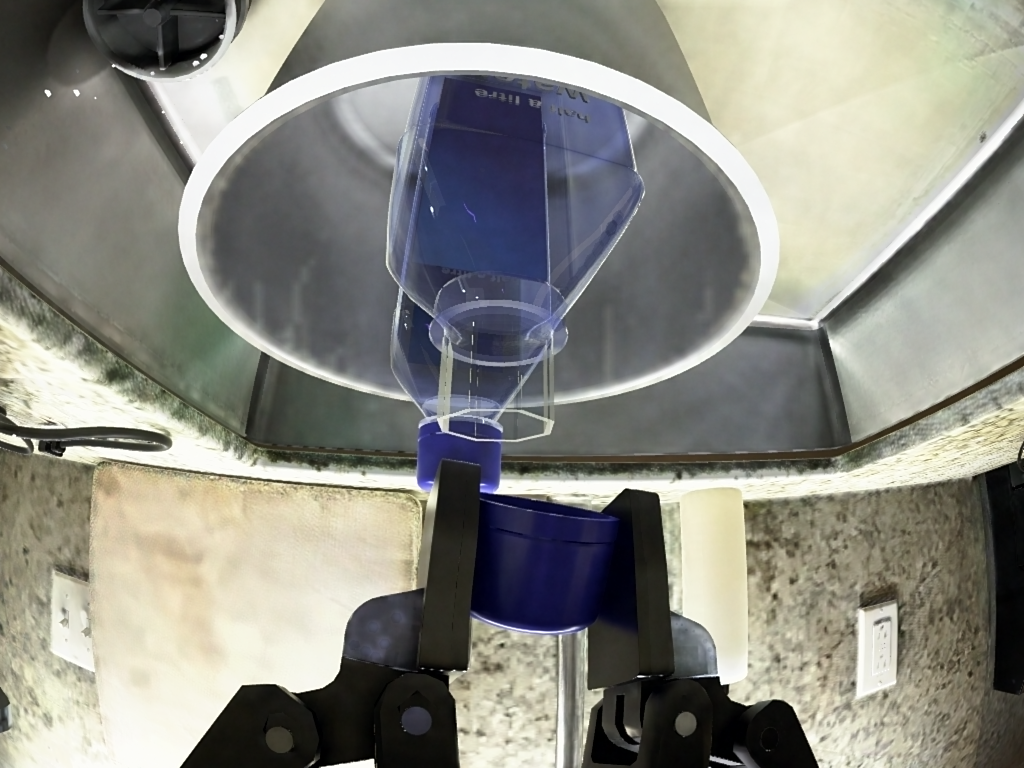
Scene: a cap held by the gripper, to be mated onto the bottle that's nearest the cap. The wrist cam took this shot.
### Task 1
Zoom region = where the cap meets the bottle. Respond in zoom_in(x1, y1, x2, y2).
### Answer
zoom_in(420, 330, 840, 750)
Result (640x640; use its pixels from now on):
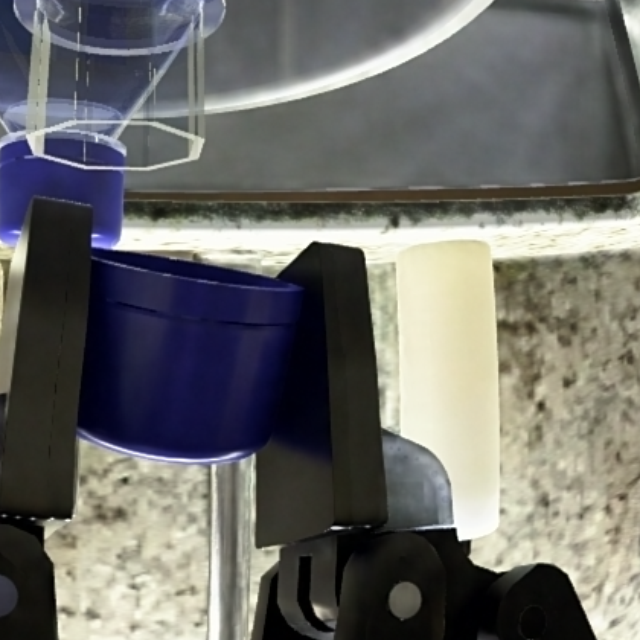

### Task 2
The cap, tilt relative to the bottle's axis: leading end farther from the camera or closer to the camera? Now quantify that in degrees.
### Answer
12° closer

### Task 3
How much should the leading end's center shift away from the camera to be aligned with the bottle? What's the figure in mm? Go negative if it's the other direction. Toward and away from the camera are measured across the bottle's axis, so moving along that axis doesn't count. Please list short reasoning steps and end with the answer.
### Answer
Leading end at (184, 267), bottle at (115, 147)
Gap along the axis ≈ 17.4 mm
Pushed straight on, it lands at (184, 140)
Its miss has a component of 8.1 px closer to the camera
Scale that way ≈ 2.05 px/mm
Offset = 8.1 / 2.05 = 4.0 mm
Answer: +4.0

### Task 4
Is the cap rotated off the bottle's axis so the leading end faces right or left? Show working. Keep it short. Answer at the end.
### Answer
Leading end at (184, 267)
20 mm back along its center line: (157, 412)
If it were straight, that would be at (183, 420)
The difference has a component of 25.1 px left
At about 7.73 px/mm, that's 25.1 / 7.73 = 3.2 mm
Its tail end leans asin(3.2 / 20) = 9° that way, so its leading end points right
Answer: right
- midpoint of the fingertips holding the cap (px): (178, 258)
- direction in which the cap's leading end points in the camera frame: [0.18, -0.97, 0.16]
